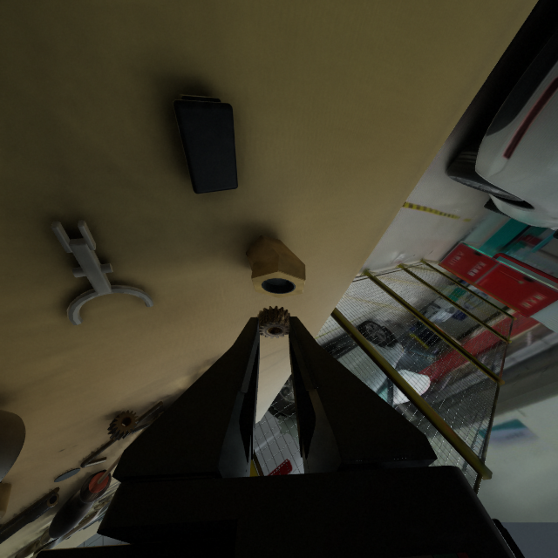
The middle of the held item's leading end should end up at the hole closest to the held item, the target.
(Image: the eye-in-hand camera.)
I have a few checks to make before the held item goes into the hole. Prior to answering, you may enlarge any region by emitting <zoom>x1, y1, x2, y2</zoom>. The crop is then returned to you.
<zoom>230, 250, 330, 350</zoom>
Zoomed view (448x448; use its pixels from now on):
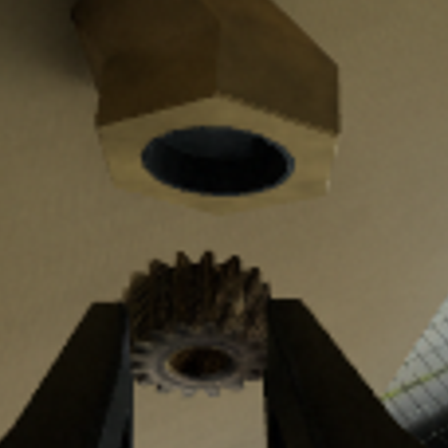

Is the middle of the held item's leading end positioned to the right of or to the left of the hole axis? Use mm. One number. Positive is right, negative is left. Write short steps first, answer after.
Leading end at (196, 294), hole at (217, 164)
Gap along the axis ≈ 21.2 mm
Pushed straight in, it lands at (206, 162)
Its miss has a component of 11.7 px left
Scale that way ≈ 6.44 px/mm
Offset = 11.7 / 6.44 = 1.8 mm
Final answer: -1.8

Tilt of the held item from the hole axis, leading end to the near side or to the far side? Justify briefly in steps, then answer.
If it were straight, the held item would be seen about 72° from end-on
It's seen about 56° from end-on
Its back end leans 72 - 56 = 16° to the near side, so its leading end points to the far side
Final answer: Far side

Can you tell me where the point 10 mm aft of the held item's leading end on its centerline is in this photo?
(198, 357)

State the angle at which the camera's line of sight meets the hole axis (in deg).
63

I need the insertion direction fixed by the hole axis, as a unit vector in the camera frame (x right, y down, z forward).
[0.05, -0.87, 0.49]

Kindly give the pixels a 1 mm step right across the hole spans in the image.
6.4

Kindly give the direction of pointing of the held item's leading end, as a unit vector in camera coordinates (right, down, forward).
[-0.04, -0.71, 0.70]
